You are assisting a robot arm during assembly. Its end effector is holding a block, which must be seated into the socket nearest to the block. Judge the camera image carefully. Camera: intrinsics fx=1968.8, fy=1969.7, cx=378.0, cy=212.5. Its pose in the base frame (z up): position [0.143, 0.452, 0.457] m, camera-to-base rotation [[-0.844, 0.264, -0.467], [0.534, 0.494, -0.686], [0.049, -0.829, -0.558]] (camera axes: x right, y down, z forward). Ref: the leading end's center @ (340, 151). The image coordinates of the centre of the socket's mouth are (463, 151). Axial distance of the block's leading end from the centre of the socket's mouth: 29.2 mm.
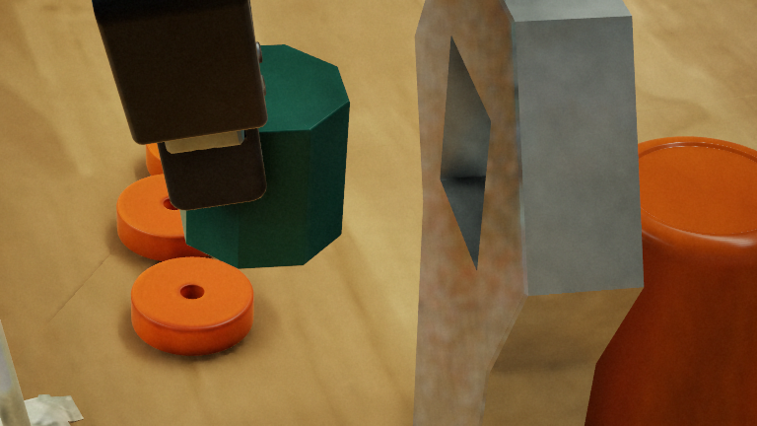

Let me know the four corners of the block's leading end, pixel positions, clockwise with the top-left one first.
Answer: (337, 62), (351, 104), (342, 239), (329, 195)
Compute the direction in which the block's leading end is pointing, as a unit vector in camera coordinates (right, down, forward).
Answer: [0.98, -0.06, 0.19]
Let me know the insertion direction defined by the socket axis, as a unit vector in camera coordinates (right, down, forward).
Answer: [0.98, -0.07, 0.18]
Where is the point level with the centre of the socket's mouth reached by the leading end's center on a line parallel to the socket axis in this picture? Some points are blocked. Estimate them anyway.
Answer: (460, 144)
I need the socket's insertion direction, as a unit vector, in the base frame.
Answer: [-0.93, 0.36, 0.00]
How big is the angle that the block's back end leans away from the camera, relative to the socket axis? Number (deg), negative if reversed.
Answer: 0
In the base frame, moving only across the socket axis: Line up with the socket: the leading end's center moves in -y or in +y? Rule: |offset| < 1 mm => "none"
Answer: +y
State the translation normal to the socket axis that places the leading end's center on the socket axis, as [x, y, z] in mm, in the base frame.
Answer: [1.4, 3.6, 0.3]
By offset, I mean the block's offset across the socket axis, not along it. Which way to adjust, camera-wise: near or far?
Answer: Near.
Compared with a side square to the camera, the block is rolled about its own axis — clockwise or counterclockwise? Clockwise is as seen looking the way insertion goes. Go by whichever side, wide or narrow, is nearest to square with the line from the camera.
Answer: Clockwise
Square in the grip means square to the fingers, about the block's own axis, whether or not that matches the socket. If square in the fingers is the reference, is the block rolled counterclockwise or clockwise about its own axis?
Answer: Counterclockwise
